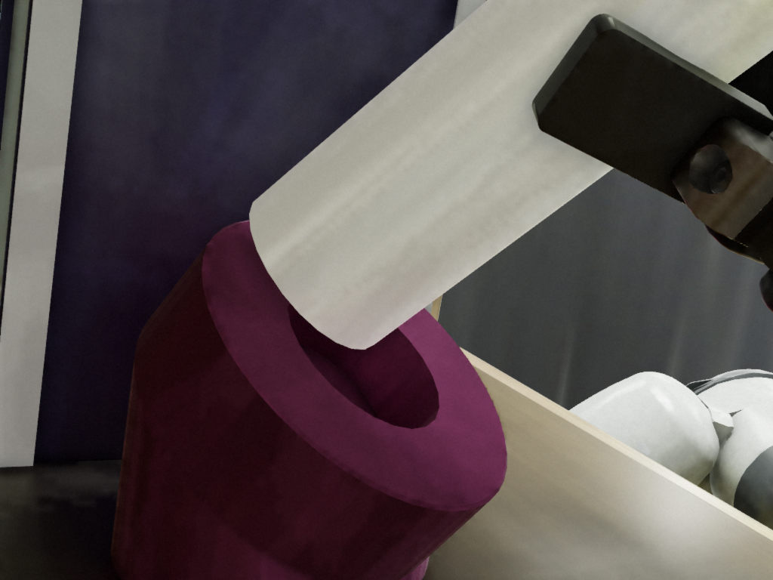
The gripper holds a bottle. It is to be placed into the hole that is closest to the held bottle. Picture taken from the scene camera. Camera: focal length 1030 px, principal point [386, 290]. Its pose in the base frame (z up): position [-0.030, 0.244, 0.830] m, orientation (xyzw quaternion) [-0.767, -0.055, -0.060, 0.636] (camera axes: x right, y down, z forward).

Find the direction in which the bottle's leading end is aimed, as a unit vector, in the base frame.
[-0.63, 0.26, -0.73]

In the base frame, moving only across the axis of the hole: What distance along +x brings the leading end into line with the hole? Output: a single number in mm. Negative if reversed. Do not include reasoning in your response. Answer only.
16.9

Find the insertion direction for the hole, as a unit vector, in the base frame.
[-0.49, 0.27, -0.83]

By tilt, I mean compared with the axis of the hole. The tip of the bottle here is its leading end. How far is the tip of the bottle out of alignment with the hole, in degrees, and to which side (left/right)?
10 degrees, left

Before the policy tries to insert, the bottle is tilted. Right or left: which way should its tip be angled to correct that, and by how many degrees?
Right, 10 degrees

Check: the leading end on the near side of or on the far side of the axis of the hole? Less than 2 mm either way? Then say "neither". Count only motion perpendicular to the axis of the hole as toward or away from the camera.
neither

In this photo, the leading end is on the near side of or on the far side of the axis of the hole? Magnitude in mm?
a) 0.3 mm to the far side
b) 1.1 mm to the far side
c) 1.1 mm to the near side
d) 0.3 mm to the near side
b

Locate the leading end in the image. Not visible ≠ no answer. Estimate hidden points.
[315, 271]

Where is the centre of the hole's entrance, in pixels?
[365, 352]

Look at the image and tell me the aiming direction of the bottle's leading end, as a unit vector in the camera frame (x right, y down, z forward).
[-0.74, 0.56, 0.37]

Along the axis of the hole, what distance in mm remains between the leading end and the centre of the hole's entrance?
6.3 mm

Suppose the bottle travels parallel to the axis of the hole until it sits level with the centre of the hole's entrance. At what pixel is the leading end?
[299, 290]

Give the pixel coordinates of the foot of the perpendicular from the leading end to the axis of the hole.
[382, 333]
